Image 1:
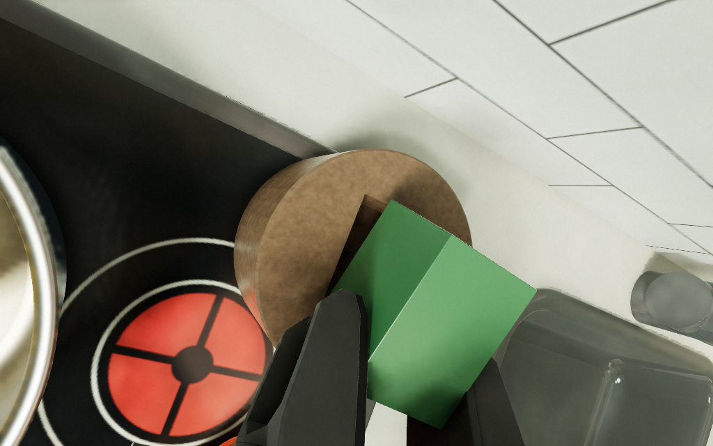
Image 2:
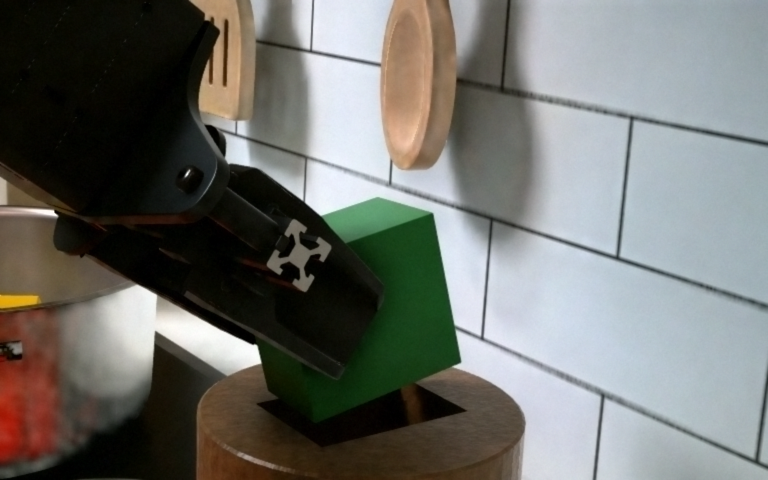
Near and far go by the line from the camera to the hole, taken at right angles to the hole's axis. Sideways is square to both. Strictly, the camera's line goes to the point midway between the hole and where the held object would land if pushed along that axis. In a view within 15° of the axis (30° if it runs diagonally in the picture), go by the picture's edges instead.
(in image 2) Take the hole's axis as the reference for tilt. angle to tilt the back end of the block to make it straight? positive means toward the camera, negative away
-3°
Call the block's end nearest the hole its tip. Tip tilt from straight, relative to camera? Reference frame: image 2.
3° away from the camera.
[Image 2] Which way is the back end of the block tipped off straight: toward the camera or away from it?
The back end is tipped toward the camera.
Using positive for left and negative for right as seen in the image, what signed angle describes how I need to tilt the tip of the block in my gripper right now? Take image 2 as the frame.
13°
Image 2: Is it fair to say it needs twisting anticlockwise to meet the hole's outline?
Yes
